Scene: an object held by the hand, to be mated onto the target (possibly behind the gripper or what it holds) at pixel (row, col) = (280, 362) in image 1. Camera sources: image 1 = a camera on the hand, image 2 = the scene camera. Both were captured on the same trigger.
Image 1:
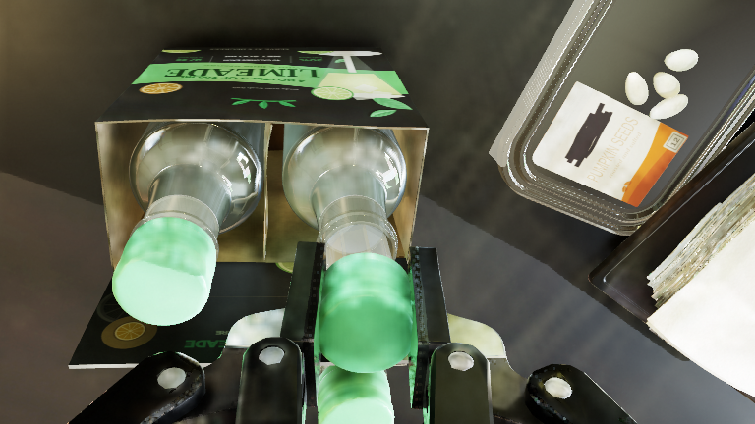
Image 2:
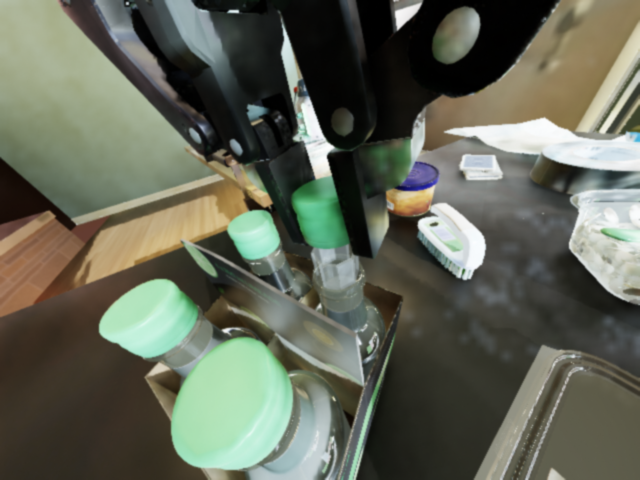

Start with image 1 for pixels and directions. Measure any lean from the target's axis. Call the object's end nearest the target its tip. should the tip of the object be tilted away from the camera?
no
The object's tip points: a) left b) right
b
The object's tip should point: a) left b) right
a
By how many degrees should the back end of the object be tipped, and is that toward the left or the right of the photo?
6°, toward the right.
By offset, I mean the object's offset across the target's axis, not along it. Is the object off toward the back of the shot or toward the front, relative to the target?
Toward the front
